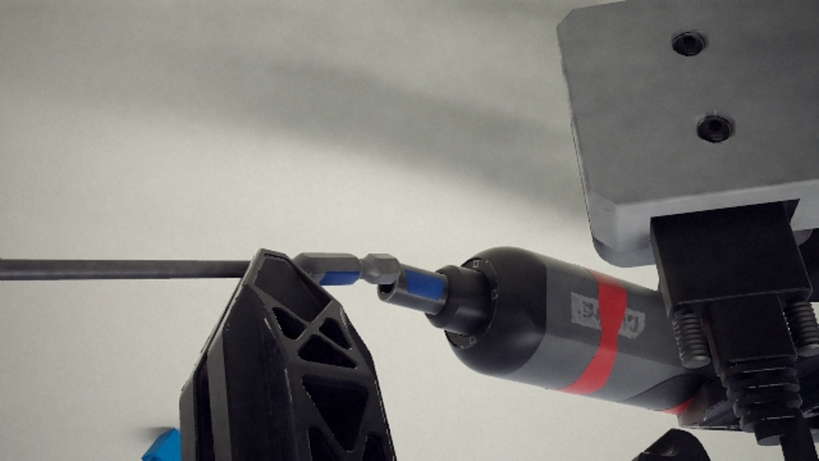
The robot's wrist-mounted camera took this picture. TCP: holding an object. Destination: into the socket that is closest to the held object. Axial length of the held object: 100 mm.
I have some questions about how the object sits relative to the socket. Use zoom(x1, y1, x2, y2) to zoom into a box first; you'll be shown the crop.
zoom(280, 180, 470, 370)
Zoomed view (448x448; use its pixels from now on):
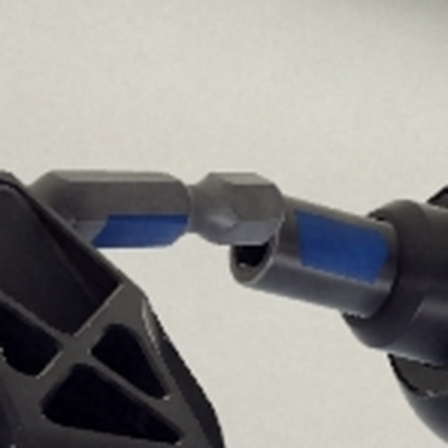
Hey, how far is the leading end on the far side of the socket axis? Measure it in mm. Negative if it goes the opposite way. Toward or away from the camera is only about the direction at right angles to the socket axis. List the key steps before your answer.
Leading end at (266, 208), socket at (252, 237)
Gap along the axis ≈ 3.7 mm
Pushed straight in, it lands at (298, 217)
Its miss has a component of 38.3 px towards the camera
Scale that way ≈ 4.74 px/mm
Offset = 38.3 / 4.74 = 8.1 mm
Final answer: -8.1
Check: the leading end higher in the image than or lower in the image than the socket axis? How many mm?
3.2 mm higher
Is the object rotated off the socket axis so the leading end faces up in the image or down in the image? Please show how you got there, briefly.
Leading end at (266, 208)
20 mm back along its center line: (102, 209)
If it were straight, that would be at (83, 158)
The difference has a component of 43.6 px down in the image
At about 10.88 px/mm, that's 43.6 / 10.88 = 4.0 mm
Its rear end leans asin(4.0 / 20) = 12° that way, so its leading end points up in the image
Final answer: up
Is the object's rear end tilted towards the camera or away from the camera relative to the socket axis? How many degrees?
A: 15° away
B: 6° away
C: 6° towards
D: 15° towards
D
